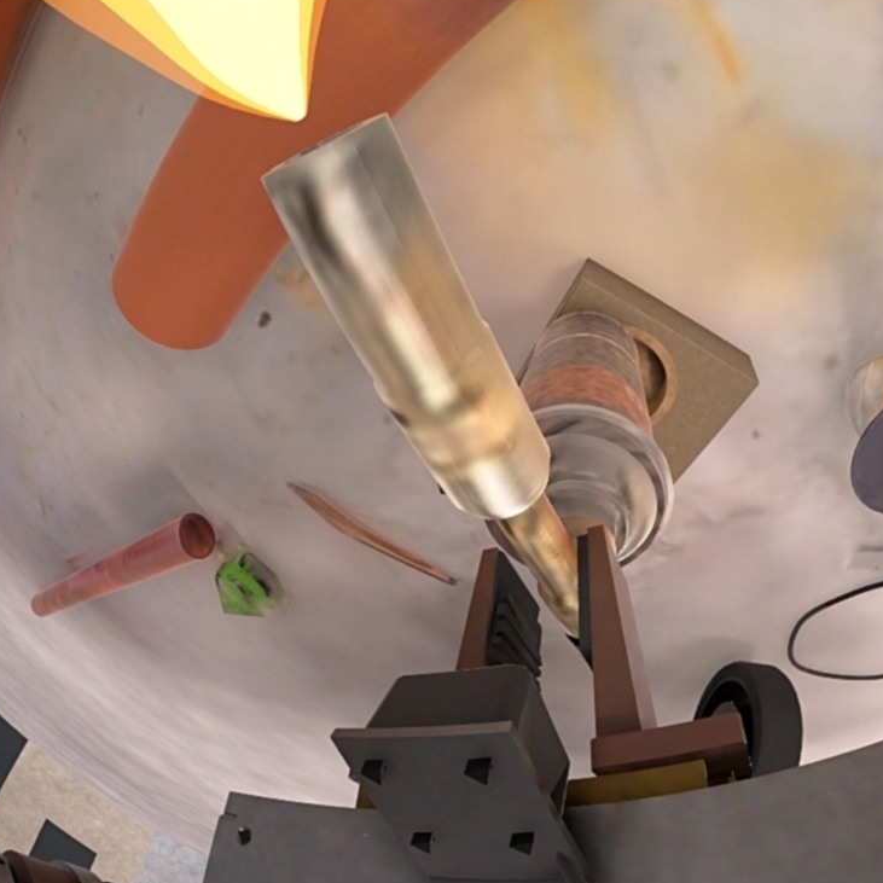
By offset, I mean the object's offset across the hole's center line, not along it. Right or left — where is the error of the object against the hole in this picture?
Left
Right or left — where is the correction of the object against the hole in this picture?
Right
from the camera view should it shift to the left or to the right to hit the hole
to the right
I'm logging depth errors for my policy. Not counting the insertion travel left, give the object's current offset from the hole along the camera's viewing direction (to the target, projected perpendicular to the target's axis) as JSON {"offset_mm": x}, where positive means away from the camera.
{"offset_mm": -15.0}
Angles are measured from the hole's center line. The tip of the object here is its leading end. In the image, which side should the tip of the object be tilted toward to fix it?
Right
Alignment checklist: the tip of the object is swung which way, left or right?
left
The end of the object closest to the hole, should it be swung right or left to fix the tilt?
It should be swung right.
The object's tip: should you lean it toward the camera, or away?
toward
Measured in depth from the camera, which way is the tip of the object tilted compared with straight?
Away from the camera
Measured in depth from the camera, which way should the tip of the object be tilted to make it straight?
Toward the camera
